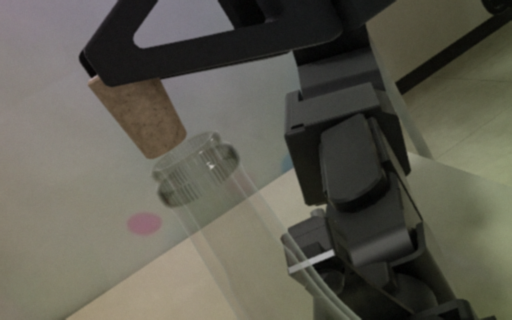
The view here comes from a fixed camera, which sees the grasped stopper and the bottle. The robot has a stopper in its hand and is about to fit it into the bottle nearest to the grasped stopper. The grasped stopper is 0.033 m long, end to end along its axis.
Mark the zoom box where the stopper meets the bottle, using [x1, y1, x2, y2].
[90, 70, 220, 200]
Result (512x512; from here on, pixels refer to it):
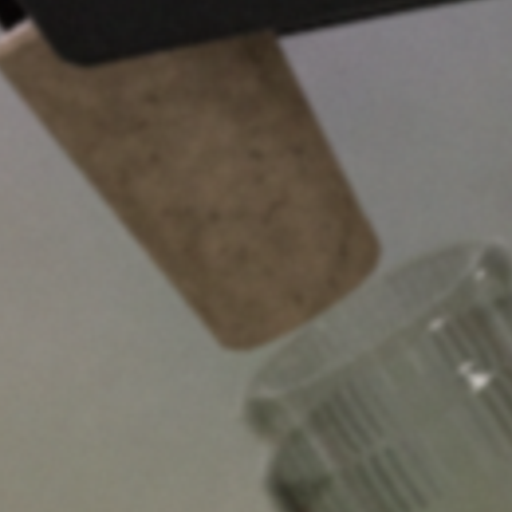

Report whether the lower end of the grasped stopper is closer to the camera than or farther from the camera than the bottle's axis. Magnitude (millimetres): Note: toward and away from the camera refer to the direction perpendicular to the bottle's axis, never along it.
Farther, 5.8 mm

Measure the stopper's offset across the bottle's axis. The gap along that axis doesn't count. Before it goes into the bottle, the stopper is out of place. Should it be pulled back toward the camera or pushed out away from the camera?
Pulled back

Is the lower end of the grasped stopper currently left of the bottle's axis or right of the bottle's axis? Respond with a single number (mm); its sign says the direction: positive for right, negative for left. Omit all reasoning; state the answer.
-3.7

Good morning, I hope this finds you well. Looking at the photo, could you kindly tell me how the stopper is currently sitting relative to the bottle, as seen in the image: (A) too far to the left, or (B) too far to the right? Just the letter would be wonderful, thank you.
A

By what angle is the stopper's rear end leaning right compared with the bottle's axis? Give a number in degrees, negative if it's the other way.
1
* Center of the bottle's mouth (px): (364, 315)
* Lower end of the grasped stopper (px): (306, 303)
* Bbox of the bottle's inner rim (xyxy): [257, 245, 471, 388]
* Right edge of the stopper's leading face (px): (386, 253)
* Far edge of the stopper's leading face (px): (297, 289)
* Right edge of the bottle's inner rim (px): (470, 247)
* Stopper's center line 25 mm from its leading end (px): (152, 64)
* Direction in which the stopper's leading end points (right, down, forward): [0.50, 0.82, 0.28]
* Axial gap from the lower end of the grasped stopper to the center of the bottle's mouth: 2.6 mm
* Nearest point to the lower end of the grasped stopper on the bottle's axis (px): (348, 291)
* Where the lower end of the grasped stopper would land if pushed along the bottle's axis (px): (322, 327)
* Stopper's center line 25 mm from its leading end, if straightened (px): (149, 66)
